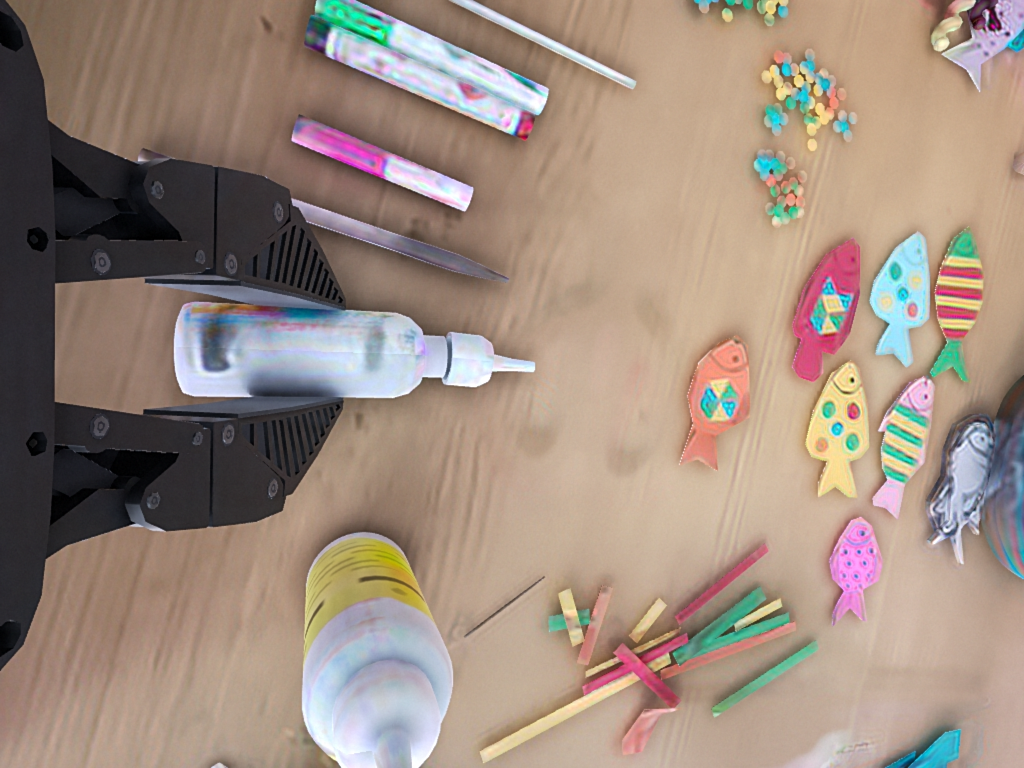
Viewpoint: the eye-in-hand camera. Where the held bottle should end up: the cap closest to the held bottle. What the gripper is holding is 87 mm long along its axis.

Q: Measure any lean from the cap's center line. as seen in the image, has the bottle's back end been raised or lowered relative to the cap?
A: it's been lowered.
